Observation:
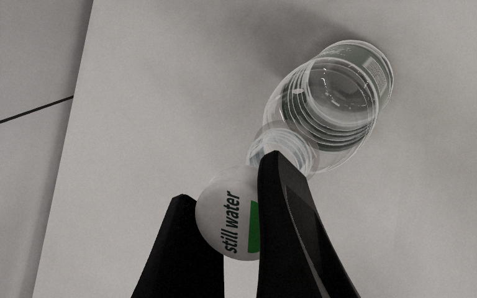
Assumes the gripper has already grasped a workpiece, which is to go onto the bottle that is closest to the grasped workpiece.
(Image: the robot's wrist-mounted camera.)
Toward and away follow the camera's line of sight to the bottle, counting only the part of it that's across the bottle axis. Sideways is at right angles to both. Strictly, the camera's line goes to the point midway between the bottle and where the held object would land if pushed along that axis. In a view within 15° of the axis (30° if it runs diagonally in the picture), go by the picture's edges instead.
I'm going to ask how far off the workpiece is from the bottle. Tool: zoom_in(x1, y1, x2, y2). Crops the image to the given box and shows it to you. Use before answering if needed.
zoom_in(210, 110, 380, 280)
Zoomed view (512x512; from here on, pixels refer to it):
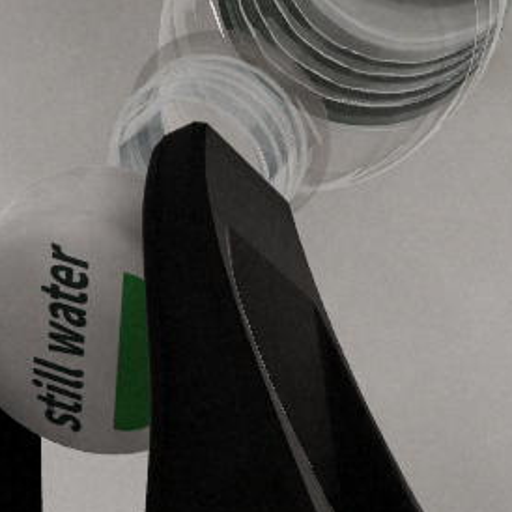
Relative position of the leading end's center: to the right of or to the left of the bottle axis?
Right
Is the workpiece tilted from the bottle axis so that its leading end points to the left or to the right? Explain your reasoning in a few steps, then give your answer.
Leading end at (114, 286)
10 mm back along its center line: (87, 332)
If it were straight, that would be at (78, 328)
The difference has a component of 9.7 px to the right
At about 9.15 px/mm, that's 9.7 / 9.15 = 1.1 mm
Its tail end leans asin(1.1 / 10) = 6° that way, so its leading end points to the left
Answer: Left
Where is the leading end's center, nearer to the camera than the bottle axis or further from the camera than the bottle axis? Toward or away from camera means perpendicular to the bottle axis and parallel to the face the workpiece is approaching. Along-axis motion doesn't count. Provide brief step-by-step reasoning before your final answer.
Leading end at (114, 286), bottle at (185, 176)
Gap along the axis ≈ 36.4 mm
Pushed straight on, it lands at (218, 166)
Its miss has a component of 29.1 px nearer to the camera
Scale that way ≈ 6.09 px/mm
Offset = 29.1 / 6.09 = 4.8 mm
Answer: Nearer
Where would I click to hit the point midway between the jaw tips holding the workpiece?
(80, 250)
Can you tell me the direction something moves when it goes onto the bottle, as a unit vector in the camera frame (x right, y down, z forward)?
[0.42, -0.35, 0.84]
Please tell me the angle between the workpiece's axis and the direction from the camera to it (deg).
36
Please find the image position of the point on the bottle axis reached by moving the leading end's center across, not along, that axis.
(77, 296)
